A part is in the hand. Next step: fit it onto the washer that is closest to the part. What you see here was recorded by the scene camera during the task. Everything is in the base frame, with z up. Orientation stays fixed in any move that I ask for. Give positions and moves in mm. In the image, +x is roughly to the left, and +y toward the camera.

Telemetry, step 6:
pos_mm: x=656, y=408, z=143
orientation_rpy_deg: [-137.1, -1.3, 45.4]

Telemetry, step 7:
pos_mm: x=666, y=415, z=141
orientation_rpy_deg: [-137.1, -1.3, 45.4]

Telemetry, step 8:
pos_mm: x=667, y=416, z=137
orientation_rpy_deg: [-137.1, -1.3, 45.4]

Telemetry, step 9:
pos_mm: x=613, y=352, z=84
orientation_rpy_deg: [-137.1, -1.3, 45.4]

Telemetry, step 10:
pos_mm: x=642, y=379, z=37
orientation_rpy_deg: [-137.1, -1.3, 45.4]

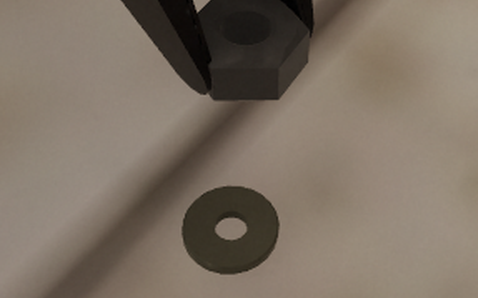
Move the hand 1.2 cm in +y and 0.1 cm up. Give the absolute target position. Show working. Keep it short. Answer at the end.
Now at x=642, y=379, z=37
Move by x=0, y=12, z=1
x: 642 + 0 = 642
y: 379 + 12 = 391
z: 37 + 1 = 38
Answer: x=642, y=391, z=38
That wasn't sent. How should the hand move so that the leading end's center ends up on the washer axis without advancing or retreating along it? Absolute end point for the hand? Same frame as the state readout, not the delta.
x=642, y=386, z=37
